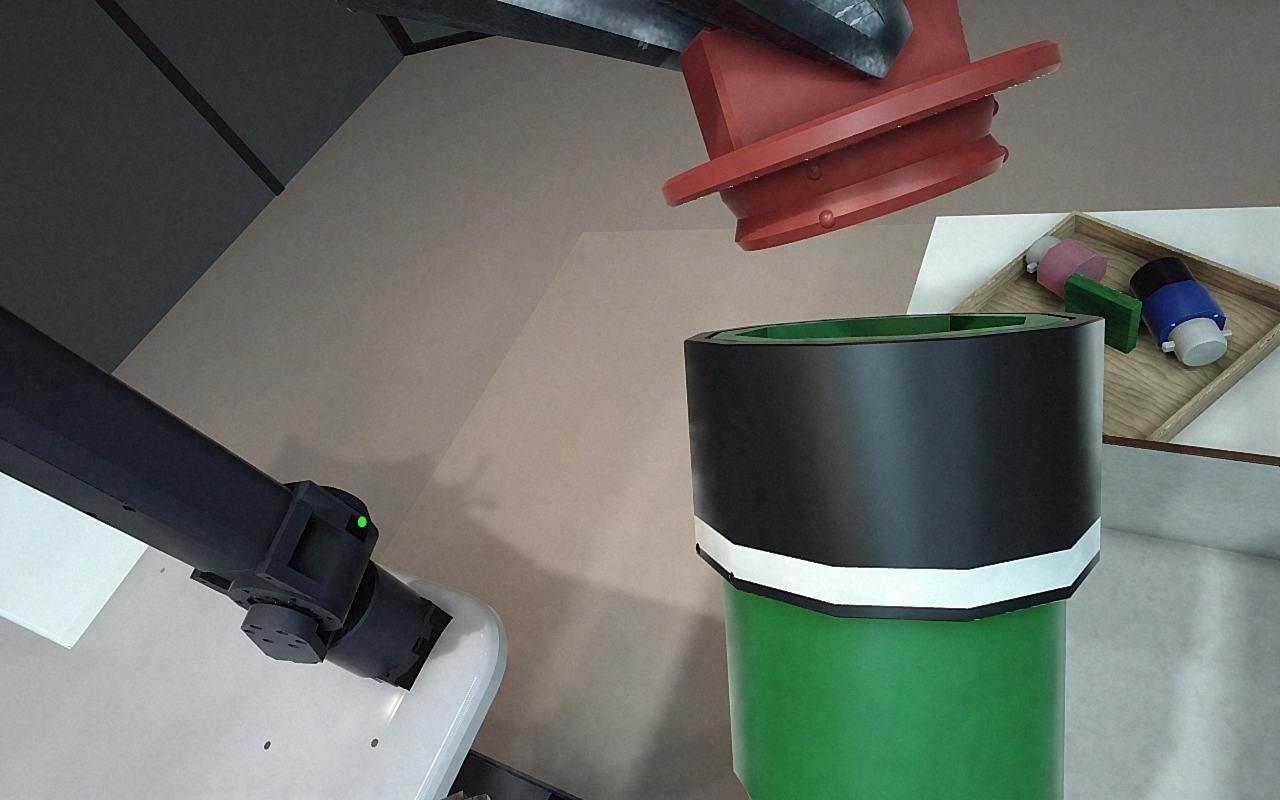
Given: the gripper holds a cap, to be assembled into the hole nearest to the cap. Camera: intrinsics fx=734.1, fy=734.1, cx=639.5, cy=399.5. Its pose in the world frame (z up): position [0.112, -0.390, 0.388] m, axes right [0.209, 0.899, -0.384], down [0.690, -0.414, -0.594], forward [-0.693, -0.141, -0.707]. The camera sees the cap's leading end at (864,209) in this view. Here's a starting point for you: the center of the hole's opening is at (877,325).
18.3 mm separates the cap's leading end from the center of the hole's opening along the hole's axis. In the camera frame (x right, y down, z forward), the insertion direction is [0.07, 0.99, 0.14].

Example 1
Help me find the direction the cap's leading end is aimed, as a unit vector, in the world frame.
[0.55, -0.12, -0.83]
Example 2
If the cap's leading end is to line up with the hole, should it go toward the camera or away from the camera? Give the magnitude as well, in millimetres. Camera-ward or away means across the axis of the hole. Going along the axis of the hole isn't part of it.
Can't tell exactly from this view: somewhere between 2.0 mm toward and 9.0 mm away. I'd look again from closer, or from another side.
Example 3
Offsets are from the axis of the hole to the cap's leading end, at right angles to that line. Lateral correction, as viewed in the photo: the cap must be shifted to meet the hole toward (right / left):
Right
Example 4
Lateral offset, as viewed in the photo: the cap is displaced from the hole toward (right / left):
Left
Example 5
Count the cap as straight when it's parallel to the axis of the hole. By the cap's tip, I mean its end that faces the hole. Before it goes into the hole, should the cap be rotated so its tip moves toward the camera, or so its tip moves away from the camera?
It should be rotated so its tip moves toward the camera.
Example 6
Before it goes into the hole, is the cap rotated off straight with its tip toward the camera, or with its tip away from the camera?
It's rotated with its tip away from the camera.
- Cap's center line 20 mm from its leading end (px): (830,78)
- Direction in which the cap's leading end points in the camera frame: [0.33, 0.92, 0.22]
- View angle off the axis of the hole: 86 degrees
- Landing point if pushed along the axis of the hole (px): (867,326)
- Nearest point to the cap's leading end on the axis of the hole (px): (874,209)
